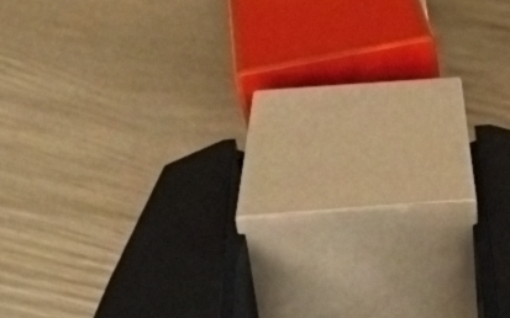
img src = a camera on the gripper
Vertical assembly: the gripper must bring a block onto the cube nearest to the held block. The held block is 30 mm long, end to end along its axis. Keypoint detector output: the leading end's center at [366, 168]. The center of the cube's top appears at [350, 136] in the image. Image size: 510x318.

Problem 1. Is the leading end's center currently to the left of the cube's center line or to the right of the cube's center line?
Right

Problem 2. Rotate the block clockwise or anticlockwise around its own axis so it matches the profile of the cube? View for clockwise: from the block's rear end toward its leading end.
Anticlockwise

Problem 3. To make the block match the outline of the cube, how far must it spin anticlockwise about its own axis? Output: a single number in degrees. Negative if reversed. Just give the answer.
3.8

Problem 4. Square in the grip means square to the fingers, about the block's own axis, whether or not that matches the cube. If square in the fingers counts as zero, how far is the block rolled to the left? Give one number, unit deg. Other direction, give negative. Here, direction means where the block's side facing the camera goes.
-0.1

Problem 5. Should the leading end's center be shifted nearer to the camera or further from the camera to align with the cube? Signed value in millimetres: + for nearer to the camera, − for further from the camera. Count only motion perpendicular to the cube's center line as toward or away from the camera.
2.0

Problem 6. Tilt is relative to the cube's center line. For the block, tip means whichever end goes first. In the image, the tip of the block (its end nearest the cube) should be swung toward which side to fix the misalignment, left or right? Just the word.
left

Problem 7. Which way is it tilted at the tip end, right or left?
right

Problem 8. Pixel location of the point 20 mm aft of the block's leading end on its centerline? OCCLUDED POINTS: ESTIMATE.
[367, 252]

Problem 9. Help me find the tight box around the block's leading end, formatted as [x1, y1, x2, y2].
[253, 74, 468, 254]

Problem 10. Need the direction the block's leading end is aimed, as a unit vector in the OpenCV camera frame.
[-0.09, -0.58, 0.81]

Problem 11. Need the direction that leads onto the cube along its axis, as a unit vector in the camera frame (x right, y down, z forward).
[-0.21, -0.57, 0.79]

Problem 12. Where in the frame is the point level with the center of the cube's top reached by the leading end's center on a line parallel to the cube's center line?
[361, 145]

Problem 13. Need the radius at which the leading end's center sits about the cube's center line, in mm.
2.4
